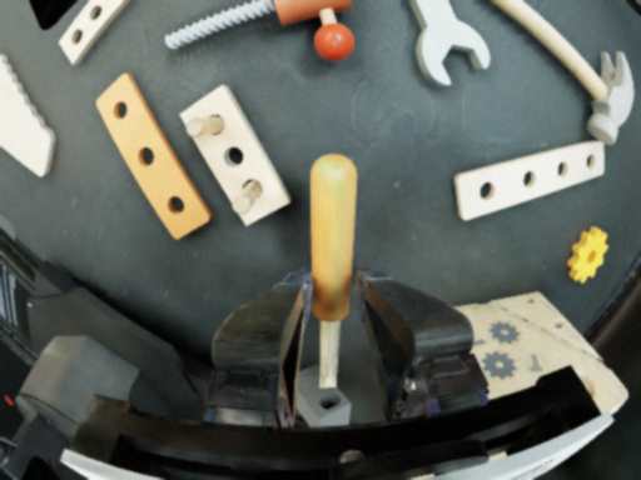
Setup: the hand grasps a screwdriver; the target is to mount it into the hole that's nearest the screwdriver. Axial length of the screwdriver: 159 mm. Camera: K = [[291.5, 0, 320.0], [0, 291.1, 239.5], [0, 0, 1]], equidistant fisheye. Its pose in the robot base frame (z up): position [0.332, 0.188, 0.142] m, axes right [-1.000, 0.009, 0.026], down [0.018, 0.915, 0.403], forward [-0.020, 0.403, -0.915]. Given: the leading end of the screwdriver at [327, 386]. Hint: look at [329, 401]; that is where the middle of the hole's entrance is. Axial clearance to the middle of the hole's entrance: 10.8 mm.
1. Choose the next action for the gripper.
Swing the screwdriver's back end 5° to the far side, pivoting on its leading end. Shift the screwdriver 2 mm right and 6 mm to the near side. Then slide it straight in.
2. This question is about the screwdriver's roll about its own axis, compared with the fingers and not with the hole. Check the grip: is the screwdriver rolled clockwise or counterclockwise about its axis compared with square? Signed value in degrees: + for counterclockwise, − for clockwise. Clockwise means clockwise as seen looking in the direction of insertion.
2
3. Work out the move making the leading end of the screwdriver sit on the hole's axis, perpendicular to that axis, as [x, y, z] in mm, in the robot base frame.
[-1.2, 0.0, 6.3]
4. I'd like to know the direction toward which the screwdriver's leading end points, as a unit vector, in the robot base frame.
[0.01, 1.00, -0.08]
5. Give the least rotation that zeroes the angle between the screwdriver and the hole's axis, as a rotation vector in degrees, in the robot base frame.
[5, 0, 0]
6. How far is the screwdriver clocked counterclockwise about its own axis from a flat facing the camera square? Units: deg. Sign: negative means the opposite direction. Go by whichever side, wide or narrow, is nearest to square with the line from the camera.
7
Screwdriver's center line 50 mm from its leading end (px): [329, 341]
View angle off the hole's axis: 34°
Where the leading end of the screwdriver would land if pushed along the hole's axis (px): [327, 394]
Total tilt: 5°
